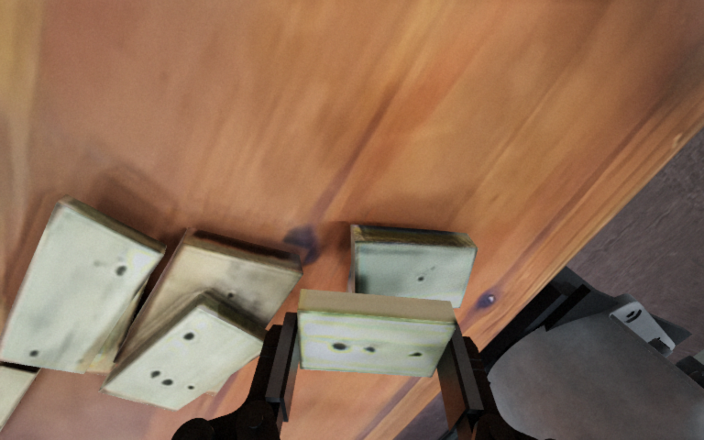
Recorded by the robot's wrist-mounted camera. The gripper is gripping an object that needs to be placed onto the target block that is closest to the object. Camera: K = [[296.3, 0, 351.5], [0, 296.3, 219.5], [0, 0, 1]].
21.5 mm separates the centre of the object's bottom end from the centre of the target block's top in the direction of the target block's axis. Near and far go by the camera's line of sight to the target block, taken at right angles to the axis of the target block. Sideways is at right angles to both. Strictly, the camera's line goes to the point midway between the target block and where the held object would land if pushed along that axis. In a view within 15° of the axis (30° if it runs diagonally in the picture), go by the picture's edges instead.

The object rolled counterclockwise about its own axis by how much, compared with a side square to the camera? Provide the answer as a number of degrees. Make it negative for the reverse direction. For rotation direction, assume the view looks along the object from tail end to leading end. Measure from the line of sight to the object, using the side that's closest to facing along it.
-7
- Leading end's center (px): [369, 325]
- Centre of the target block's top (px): [414, 278]
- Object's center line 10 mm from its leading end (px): [370, 345]
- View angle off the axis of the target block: 48 degrees
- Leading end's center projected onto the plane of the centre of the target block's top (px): [359, 293]
